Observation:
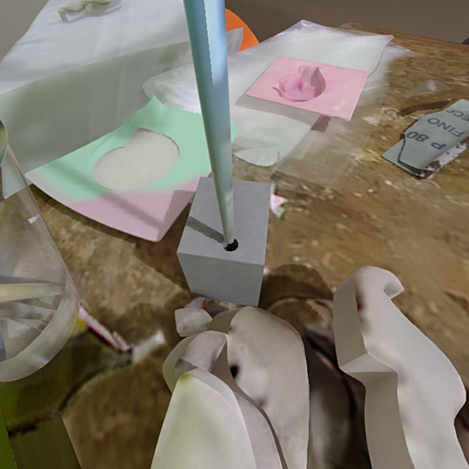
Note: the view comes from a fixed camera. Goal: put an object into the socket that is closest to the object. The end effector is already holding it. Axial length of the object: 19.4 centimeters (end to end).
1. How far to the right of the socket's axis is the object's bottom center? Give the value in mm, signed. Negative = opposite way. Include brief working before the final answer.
Bottom at x=229, y=239, socket at x=230, y=244
Gap along the axis ≈ 2.4 mm
Pushed straight in, it lands at x=229, y=243
Its miss has a component of 0.8 px left
Scale that way ≈ 2.62 px/mm
Offset = 0.8 / 2.62 = 0.3 mm
=> -0.3
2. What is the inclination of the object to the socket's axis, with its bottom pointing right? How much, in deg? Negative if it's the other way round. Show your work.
Bottom at x=229, y=239
50 mm back along its center line: x=219, y=126
If it were straight, that would be at x=222, y=127
The difference has a component of 3.6 px left
At about 4.32 px/mm, that's 3.6 / 4.32 = 0.8 mm
Its top leans asin(0.8 / 50) = 1° that way, so its bottom points right
=> 1
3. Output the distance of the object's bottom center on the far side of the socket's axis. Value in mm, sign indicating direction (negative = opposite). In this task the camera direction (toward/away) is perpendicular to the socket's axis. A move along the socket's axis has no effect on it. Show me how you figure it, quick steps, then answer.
Bottom at x=229, y=239, socket at x=230, y=244
Gap along the axis ≈ 2.4 mm
Pushed straight in, it lands at x=229, y=243
Its miss has a component of 1.3 px to the far side
Scale that way ≈ 2.31 px/mm
Offset = 1.3 / 2.31 = 0.6 mm
=> 0.6
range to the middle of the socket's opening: 10.1 cm
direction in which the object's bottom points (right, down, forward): [0.09, 0.66, 0.75]
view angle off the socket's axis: 30°
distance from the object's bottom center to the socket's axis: 0.6 mm
